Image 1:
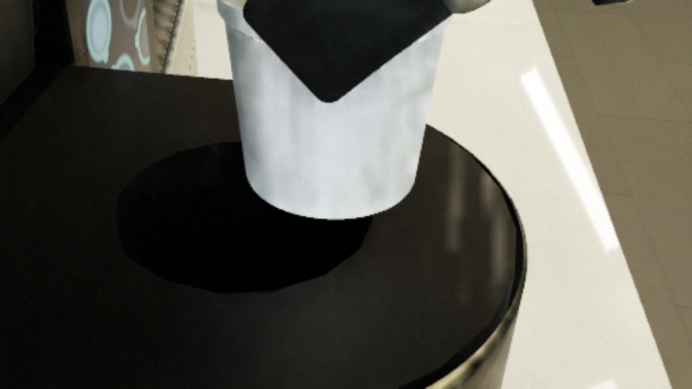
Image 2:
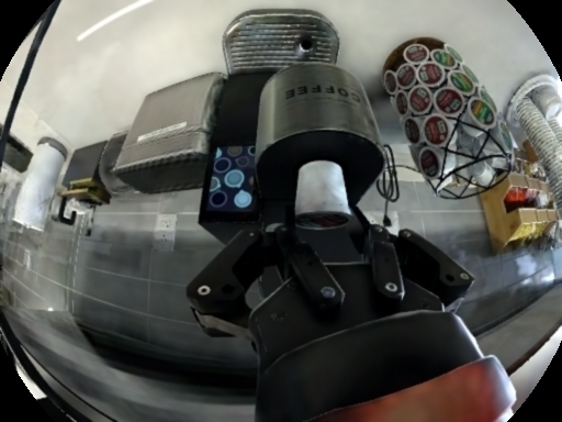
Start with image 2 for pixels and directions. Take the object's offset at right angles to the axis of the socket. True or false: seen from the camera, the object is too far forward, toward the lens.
True
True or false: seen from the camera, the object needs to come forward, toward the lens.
False
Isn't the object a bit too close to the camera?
Yes
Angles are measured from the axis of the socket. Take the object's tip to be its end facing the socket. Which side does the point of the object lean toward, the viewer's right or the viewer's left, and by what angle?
The viewer's right, 1.9°
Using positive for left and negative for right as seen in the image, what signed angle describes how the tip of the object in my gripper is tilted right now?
-1.9°
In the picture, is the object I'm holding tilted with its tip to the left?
No
